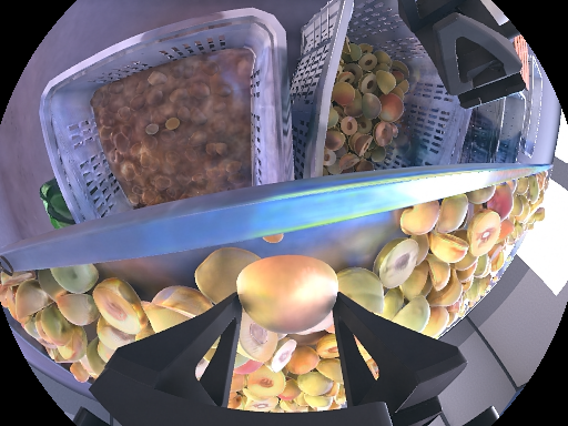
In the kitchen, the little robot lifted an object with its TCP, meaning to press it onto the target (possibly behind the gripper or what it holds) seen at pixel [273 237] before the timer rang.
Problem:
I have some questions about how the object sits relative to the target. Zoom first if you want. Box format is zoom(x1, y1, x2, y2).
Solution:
zoom(170, 150, 360, 340)
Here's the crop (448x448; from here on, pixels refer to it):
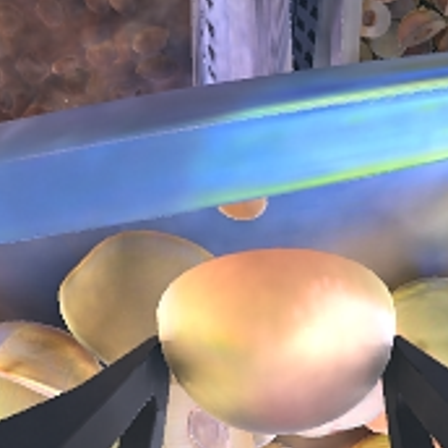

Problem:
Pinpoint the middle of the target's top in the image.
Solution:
[242, 206]

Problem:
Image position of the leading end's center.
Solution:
[277, 324]

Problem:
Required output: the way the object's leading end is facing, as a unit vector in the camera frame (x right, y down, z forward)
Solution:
[0.00, -0.60, 0.80]

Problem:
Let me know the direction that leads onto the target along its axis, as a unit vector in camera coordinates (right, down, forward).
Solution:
[-0.24, -0.50, 0.83]

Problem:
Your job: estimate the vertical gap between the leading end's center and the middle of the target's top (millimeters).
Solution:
52.3

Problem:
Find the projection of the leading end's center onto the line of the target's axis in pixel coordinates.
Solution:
[287, 333]

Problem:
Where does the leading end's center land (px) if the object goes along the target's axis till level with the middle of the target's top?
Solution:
[235, 195]

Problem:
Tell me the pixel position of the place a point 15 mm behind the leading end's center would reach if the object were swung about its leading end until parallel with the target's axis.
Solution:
[295, 376]

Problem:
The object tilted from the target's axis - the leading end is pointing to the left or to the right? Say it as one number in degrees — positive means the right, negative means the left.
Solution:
15

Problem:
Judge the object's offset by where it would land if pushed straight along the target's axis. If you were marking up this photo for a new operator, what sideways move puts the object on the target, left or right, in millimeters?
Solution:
Right, 1.4 mm

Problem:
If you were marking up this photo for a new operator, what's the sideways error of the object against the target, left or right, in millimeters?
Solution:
Left, 1.4 mm

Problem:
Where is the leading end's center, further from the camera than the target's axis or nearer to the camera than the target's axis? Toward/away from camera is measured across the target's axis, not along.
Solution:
nearer
